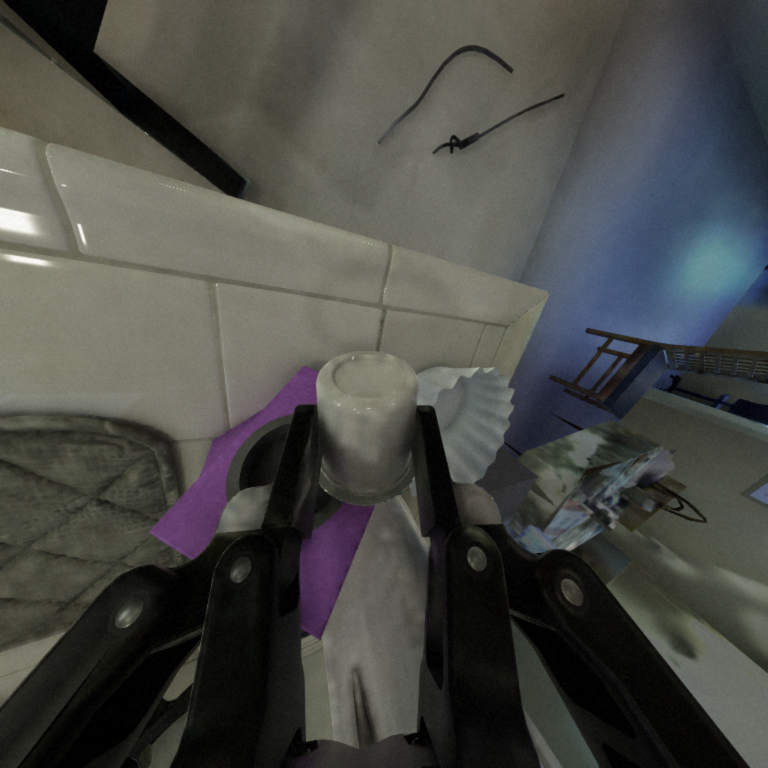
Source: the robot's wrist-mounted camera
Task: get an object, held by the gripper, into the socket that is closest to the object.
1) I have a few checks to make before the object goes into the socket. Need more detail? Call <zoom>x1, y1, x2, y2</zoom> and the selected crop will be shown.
<zoom>140, 220, 560, 640</zoom>
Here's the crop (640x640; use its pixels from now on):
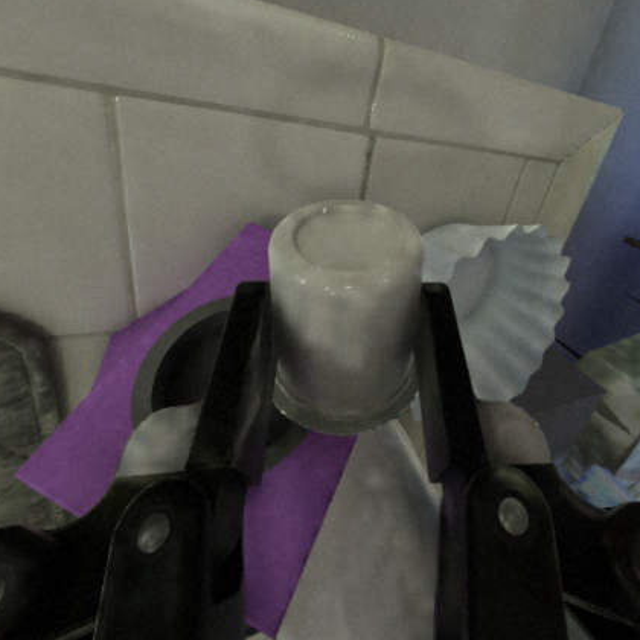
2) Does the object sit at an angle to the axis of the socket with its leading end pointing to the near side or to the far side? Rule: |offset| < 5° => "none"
near side
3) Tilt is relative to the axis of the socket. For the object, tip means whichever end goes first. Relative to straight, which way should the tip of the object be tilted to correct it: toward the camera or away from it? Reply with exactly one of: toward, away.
away
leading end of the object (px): (345, 352)
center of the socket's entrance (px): (235, 375)
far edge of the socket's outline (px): (232, 308)
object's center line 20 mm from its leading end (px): (346, 308)
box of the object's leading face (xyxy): [261, 294, 424, 436]
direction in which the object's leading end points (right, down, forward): [-0.07, 0.78, 0.62]
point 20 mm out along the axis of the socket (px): (224, 355)
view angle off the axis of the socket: 19.8°
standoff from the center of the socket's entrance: 1.9 cm
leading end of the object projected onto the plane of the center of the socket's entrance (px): (340, 371)
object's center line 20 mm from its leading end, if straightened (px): (351, 325)
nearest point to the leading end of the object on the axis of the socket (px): (224, 356)
